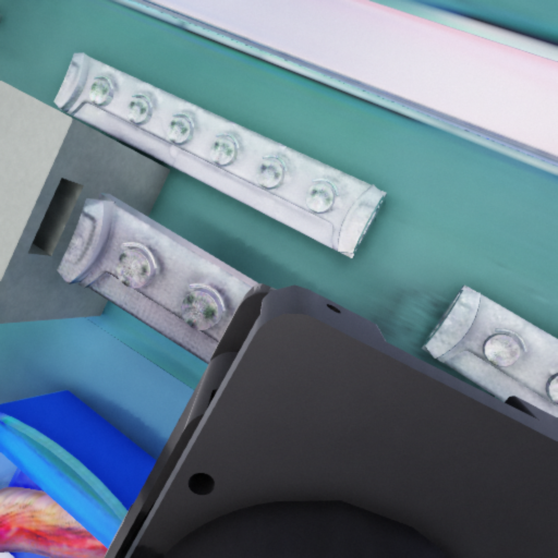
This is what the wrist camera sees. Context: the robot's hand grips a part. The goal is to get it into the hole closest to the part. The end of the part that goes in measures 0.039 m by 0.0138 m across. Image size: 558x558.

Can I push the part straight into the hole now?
No. Swing the part's rear end 8° toward the camera, pivoting on its leading end. Turn it 7° clockwise, as seen from its rear end. Move the part 19.4 mm away from the camera. Then push it straight in.
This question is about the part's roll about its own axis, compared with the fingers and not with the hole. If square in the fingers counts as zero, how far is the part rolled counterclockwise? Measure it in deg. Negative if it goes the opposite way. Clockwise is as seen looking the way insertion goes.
-1
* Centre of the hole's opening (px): [56, 218]
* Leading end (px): [82, 234]
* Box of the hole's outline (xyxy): [27, 177, 83, 255]
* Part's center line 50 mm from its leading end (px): [179, 294]
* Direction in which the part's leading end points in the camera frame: [-0.85, -0.51, 0.13]
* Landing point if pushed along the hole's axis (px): [28, 200]
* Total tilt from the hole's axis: 8°
